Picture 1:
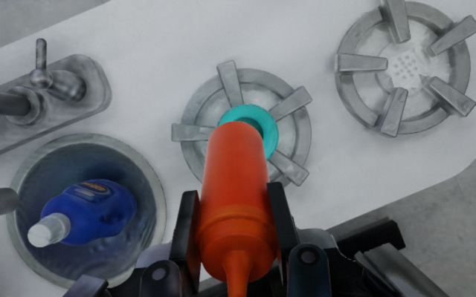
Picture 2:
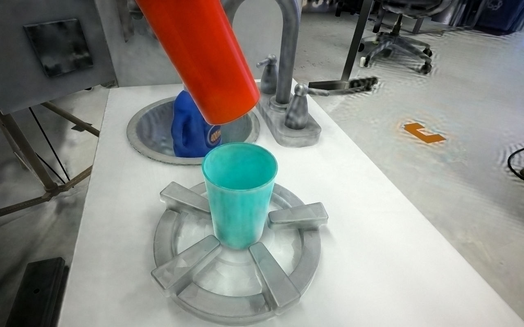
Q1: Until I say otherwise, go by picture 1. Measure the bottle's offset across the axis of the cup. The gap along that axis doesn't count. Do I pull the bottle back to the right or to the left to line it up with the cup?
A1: right
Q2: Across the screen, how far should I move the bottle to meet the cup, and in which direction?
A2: 9 mm to the right
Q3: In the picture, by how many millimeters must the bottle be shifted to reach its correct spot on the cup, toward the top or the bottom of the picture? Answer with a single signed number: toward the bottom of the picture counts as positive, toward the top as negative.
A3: -7 mm
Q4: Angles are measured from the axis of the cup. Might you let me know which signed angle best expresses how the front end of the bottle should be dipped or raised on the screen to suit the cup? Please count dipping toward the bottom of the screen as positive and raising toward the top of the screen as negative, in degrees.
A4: +27°
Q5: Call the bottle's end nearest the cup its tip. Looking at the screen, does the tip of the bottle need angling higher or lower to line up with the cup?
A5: Lower
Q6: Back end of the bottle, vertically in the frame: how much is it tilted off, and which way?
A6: 27°, down
